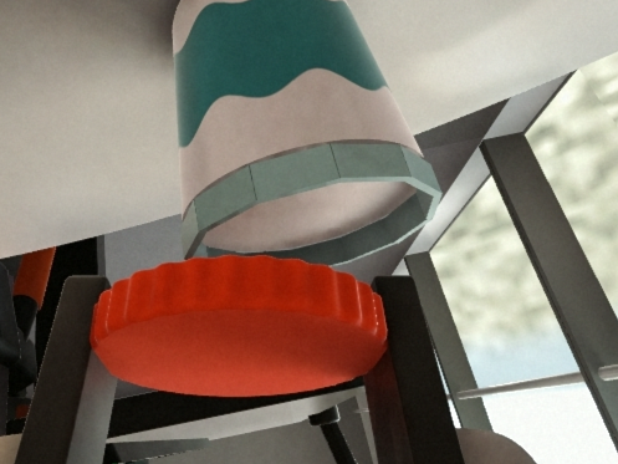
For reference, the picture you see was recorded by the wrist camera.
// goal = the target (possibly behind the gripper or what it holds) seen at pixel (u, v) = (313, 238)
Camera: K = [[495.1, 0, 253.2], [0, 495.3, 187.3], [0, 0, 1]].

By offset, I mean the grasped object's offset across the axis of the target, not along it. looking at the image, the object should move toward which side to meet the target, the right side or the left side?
the right side

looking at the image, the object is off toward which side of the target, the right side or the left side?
the left side

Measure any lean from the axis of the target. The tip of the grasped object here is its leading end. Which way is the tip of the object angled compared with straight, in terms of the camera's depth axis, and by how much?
Away from the camera, 11°

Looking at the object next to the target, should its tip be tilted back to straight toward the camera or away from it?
Its tip should be tilted back toward the camera.

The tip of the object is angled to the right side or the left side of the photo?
It is angled to the right side.

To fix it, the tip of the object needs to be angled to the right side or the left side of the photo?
It needs to be angled to the left side.

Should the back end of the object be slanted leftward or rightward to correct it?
It should be slanted rightward.

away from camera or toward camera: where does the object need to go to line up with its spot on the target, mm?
toward camera, 8 mm

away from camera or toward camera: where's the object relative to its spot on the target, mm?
away from camera, 8 mm
